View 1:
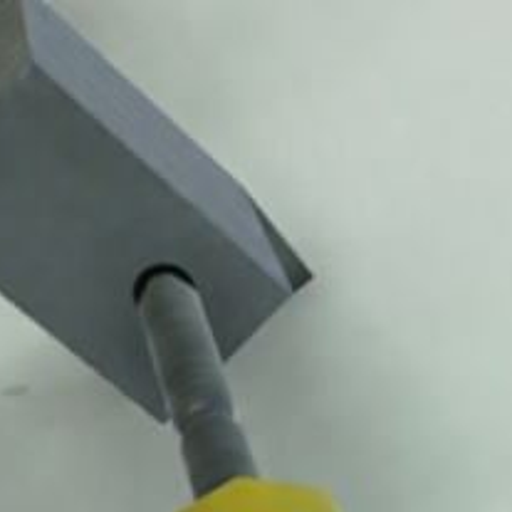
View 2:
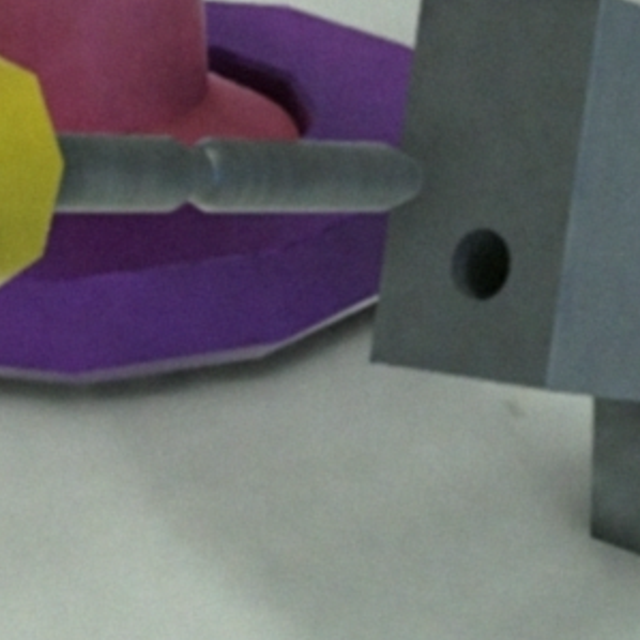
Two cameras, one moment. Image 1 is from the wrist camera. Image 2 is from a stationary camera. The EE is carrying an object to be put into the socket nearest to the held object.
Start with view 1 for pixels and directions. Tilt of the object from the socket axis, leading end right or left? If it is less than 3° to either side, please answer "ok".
ok

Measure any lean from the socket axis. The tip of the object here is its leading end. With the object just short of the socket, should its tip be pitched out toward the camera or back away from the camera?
Back away from the camera

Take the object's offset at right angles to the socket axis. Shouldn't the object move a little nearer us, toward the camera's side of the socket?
No

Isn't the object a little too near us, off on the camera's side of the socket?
Yes
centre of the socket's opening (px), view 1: (164,293)
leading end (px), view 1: (163,287)
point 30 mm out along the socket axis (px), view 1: (197,402)
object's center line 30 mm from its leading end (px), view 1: (215,449)
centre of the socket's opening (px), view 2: (480,264)
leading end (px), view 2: (411,177)
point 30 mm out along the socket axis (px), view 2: (280,229)
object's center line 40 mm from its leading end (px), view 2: (63,172)
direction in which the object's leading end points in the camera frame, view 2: [0.62, -0.02, 0.79]
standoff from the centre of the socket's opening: 17.9 mm
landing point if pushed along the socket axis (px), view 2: (523,202)
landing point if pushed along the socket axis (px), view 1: (145,230)
